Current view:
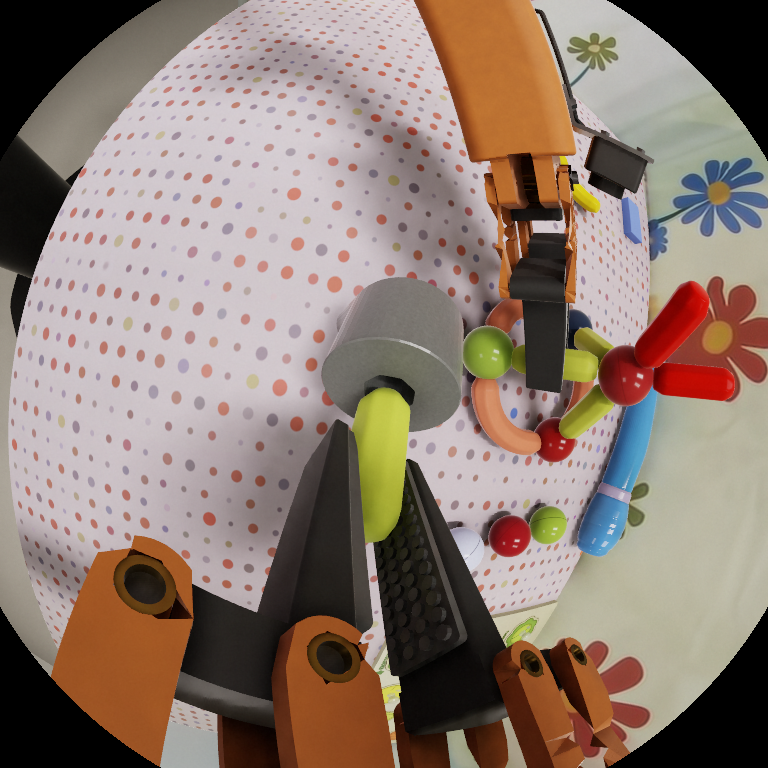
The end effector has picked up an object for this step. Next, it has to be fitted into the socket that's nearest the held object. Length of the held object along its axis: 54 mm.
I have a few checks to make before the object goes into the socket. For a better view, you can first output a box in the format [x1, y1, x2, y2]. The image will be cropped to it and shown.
[240, 320, 460, 540]
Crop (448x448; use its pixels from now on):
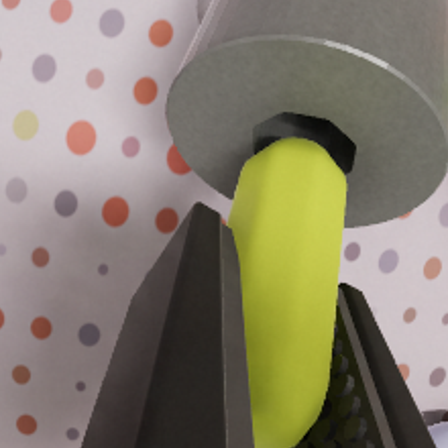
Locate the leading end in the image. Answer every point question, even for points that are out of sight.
(297, 163)
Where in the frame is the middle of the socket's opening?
(303, 149)
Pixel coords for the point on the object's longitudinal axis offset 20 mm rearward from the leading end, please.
(282, 243)
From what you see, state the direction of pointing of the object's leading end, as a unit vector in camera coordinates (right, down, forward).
[0.12, -0.59, 0.80]
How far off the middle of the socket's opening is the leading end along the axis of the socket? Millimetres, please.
2 mm
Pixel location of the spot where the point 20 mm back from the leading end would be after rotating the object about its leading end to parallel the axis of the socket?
(273, 258)
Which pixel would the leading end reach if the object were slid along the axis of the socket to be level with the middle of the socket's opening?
(299, 154)
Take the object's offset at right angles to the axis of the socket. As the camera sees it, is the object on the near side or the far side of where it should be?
the far side
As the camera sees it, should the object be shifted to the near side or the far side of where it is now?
the near side
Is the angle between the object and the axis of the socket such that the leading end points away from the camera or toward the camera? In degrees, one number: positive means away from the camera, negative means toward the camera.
13
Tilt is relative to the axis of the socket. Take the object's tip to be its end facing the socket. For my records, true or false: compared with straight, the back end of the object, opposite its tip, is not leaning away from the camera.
True
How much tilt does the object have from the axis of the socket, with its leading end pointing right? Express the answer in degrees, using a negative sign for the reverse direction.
-2
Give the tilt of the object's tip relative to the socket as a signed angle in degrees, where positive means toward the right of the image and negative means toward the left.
-2°
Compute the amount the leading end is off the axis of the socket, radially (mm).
2 mm
